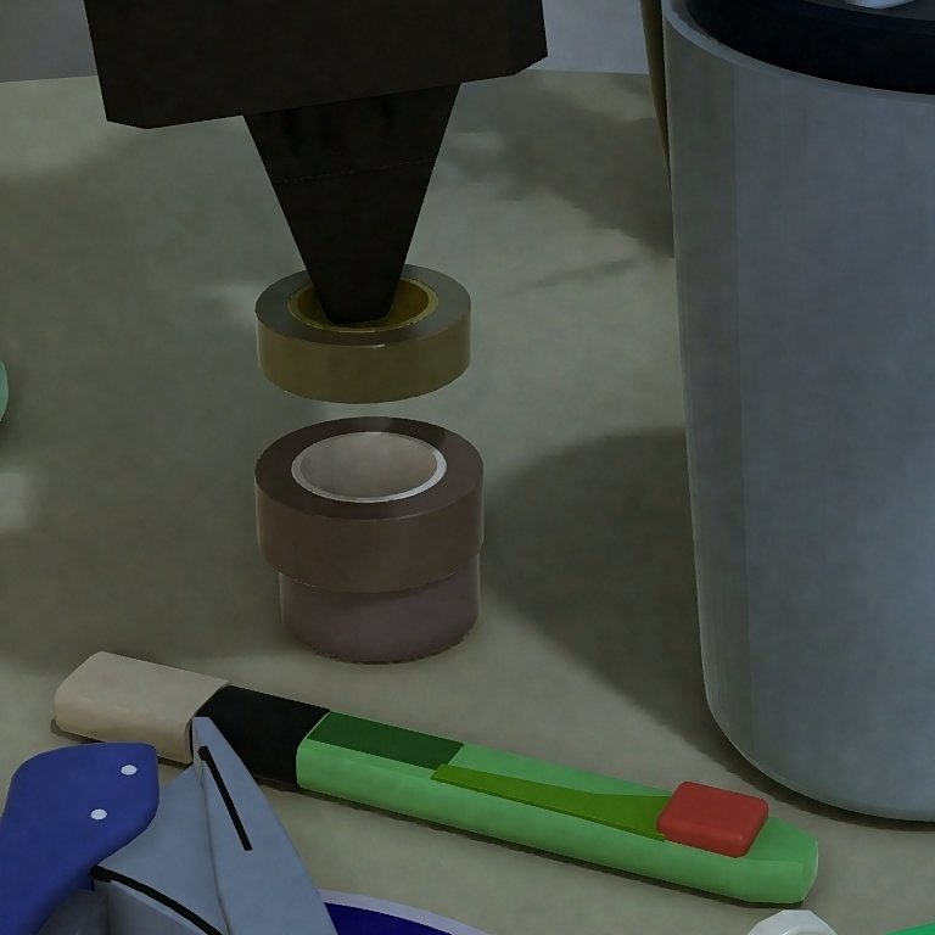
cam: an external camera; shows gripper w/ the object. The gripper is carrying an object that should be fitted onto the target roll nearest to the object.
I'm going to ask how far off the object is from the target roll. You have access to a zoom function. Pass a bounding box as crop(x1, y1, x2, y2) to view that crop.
crop(180, 280, 560, 660)
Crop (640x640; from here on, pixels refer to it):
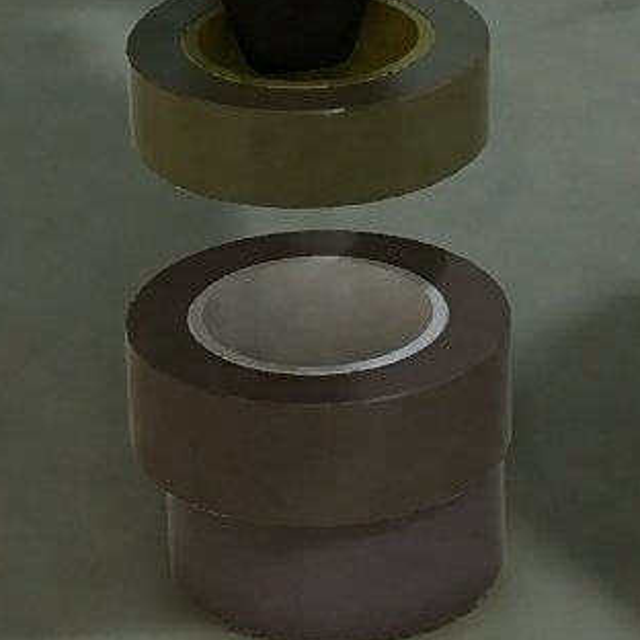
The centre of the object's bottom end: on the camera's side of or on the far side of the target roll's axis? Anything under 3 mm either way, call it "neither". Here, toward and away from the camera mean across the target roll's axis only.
far side
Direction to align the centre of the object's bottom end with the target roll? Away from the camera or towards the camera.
towards
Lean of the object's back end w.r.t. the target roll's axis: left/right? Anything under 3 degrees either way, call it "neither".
neither
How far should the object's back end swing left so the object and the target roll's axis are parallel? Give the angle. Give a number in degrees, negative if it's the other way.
0
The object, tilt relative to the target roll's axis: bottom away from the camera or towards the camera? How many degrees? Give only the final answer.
0 degrees
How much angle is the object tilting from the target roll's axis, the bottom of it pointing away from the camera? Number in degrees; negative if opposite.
0
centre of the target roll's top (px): [317, 312]
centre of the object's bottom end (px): [311, 133]
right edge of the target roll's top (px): [511, 307]
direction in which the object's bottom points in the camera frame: [0.02, 0.89, 0.45]
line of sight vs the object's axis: 66 degrees
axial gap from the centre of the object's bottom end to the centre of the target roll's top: 19.3 mm
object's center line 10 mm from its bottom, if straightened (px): [309, 46]
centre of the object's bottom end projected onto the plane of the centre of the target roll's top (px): [316, 296]
